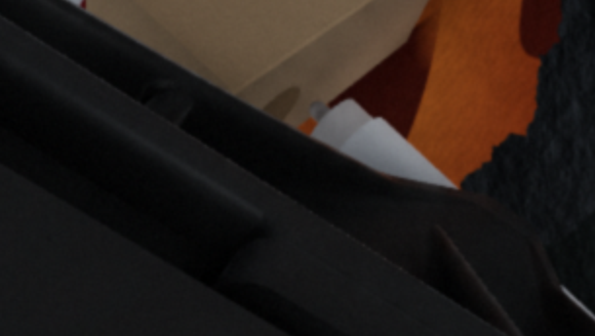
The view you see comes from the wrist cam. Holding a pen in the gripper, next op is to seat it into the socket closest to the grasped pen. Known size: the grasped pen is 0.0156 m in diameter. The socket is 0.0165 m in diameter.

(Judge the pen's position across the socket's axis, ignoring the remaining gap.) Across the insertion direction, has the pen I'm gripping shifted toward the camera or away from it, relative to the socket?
It has shifted away from the camera.
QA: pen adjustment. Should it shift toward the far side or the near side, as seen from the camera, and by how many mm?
Near side, 4 mm
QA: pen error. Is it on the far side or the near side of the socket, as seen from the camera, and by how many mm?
Far side, 4 mm
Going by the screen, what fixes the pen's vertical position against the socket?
Bring it lower
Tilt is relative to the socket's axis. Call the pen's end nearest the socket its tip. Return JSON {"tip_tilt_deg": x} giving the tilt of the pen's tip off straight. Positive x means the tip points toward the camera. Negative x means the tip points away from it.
{"tip_tilt_deg": -6}
